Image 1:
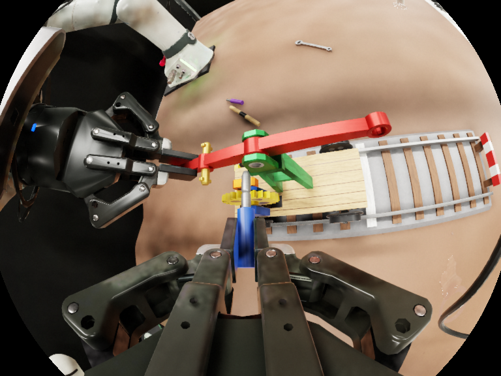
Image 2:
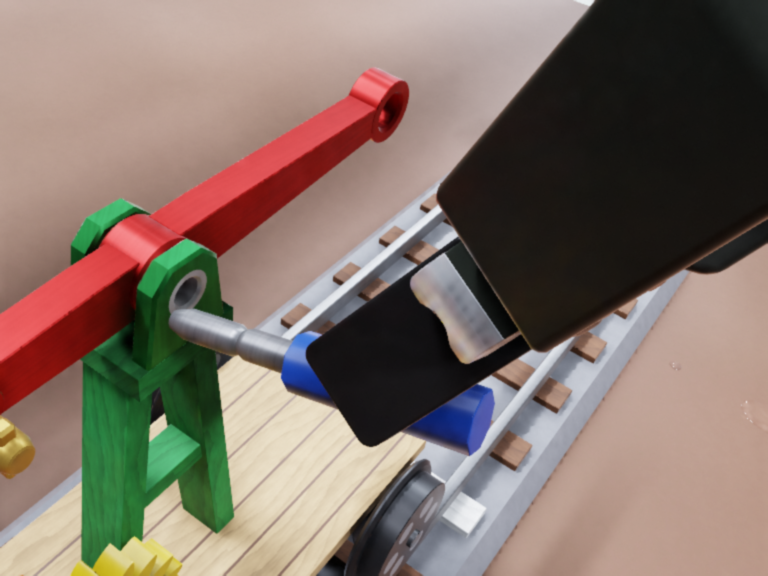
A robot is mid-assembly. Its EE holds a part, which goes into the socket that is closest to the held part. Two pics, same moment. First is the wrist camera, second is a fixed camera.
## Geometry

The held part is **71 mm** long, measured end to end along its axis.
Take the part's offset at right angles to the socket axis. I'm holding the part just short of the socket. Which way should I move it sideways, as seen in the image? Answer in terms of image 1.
Right.
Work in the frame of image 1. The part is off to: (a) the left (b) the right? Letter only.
a
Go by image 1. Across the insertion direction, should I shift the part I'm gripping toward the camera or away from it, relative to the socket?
I should shift it toward the camera.
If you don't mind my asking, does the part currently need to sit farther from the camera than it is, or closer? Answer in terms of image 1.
closer
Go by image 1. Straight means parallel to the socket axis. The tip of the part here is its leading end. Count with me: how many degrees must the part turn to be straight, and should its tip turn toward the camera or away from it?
14 degrees, toward the camera.
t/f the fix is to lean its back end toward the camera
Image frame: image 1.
false
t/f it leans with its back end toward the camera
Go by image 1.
true
